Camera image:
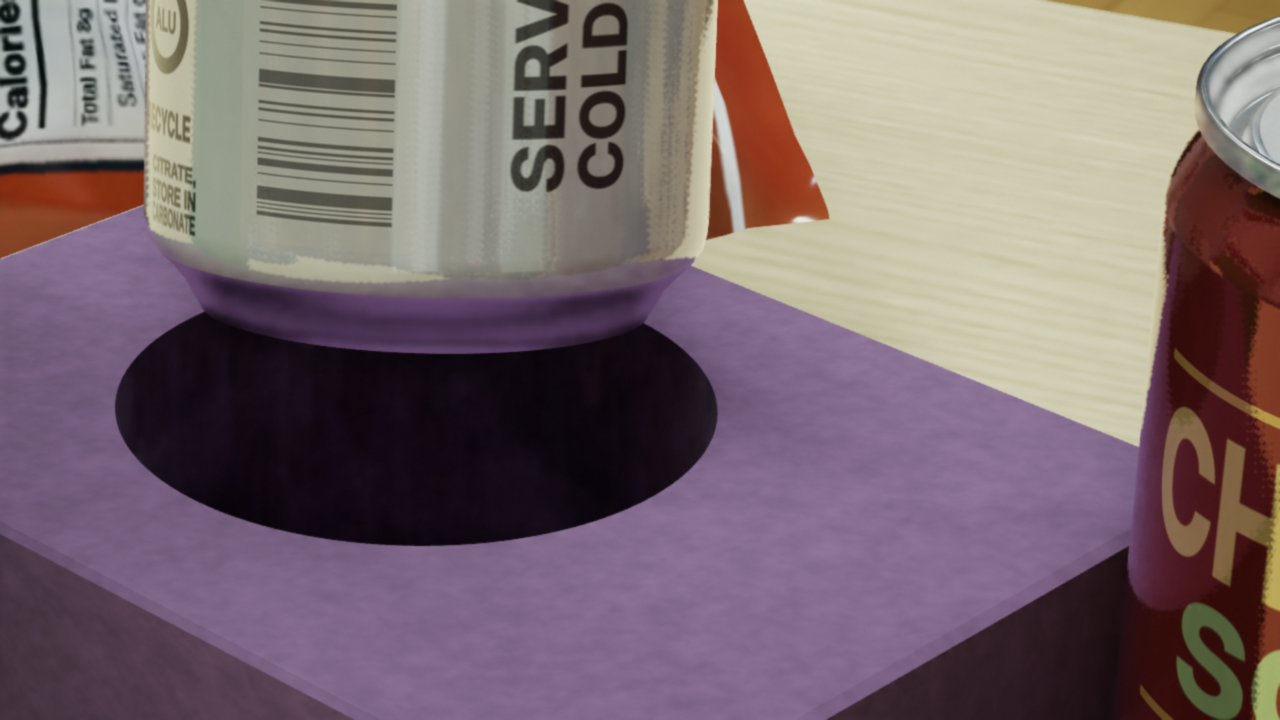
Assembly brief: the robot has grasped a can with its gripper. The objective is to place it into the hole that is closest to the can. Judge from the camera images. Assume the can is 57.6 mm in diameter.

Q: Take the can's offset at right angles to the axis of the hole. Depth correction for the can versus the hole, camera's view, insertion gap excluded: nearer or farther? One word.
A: nearer
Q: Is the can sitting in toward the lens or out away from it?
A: out
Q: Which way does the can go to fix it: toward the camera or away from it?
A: Toward the camera, 3.7 mm.
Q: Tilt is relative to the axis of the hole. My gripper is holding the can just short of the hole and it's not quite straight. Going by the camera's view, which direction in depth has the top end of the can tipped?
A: Away from the camera
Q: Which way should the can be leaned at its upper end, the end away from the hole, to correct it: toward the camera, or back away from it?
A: Toward the camera
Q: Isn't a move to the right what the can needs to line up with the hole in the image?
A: No
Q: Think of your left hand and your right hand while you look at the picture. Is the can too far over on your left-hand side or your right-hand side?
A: It's too far over on the right-hand side.
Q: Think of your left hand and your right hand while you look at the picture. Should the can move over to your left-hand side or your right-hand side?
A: It should move over to the left-hand side.
